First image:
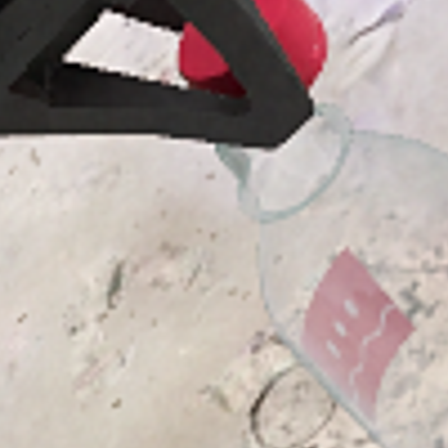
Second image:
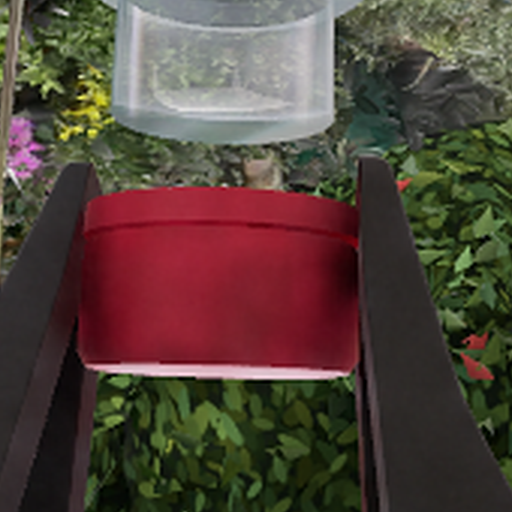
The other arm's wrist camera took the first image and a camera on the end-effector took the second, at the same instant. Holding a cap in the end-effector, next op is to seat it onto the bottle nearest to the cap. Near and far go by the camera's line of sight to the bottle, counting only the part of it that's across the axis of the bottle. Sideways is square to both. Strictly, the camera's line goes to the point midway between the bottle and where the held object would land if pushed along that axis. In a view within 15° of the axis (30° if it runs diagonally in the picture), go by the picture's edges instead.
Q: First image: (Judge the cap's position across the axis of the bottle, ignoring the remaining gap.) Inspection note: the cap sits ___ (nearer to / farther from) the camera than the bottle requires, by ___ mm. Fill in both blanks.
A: Nearer to, 4.1 mm

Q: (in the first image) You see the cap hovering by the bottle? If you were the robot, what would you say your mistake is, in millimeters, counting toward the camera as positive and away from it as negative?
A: +4.1 mm
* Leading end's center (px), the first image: (270, 75)
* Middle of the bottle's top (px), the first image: (257, 119)
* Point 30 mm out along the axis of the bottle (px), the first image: (186, 34)
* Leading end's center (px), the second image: (222, 211)
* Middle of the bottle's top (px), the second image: (221, 117)
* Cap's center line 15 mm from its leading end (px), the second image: (218, 345)
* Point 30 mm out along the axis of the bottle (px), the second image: (210, 400)
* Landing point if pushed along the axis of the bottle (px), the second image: (225, 137)
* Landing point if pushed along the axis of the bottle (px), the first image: (290, 100)
